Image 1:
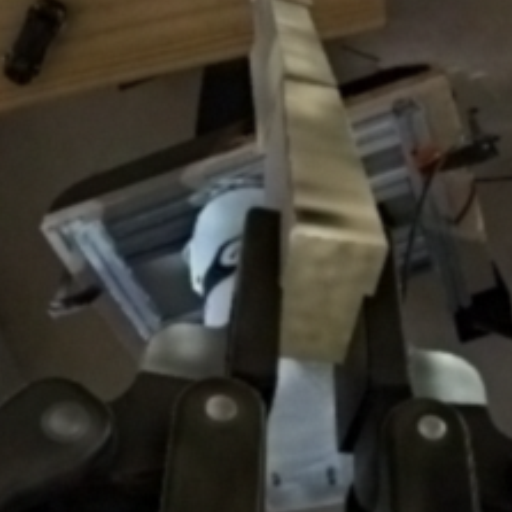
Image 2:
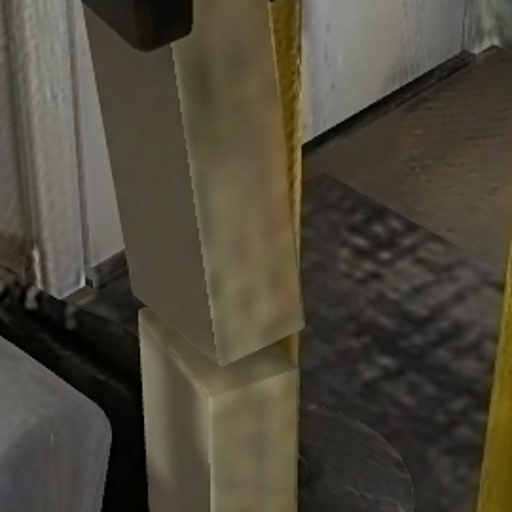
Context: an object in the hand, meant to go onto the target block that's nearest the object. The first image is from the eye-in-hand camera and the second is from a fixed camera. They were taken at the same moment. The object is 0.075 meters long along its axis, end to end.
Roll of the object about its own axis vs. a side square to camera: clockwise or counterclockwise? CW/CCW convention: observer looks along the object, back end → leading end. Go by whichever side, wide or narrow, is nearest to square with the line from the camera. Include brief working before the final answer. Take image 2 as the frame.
Across its leading end, its midline runs from [174, 331] to [259, 292]
Square to the camera, that would run from [167, 318] to [267, 305]
So it's rolled about 29° counterclockwise
Final answer: Counterclockwise
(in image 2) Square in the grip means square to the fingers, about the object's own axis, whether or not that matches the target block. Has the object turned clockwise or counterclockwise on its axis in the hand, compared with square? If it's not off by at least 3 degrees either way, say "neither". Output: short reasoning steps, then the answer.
Across its leading end, its midline runs from [174, 331] to [259, 292]
Square in the fingers, that would run from [175, 331] to [258, 292]
So it's rolled about 1° clockwise
Final answer: neither
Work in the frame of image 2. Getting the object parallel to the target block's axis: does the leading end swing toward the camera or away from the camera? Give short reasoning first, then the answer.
If it were straight, the object would be seen about 54° from end-on
It's seen about 56° from end-on
Its back end leans 56 - 54 = 2° away from the camera, so its leading end points toward the camera
Final answer: Away
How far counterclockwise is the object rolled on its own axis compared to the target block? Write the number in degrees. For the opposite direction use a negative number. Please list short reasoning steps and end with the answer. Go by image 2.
Across its leading end, its midline runs from [174, 331] to [259, 292]
Matched to the target block, that would run from [172, 329] to [261, 294]
So it's rolled about 6° counterclockwise
Final answer: +6
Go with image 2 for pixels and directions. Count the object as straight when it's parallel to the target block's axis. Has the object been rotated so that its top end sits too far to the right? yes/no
no
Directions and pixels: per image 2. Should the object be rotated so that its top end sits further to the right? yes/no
yes
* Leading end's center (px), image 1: [300, 128]
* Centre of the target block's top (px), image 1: [297, 120]
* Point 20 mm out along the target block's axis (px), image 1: [305, 157]
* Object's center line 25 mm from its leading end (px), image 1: [305, 170]
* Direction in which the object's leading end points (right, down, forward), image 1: [-0.05, -0.40, 0.91]
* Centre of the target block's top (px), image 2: [216, 336]
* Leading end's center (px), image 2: [217, 311]
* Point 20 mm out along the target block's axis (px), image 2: [214, 225]
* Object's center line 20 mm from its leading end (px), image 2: [202, 196]
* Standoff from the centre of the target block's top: 4.6 mm
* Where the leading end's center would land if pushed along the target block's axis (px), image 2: [218, 336]
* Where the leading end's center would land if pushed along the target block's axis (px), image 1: [298, 120]
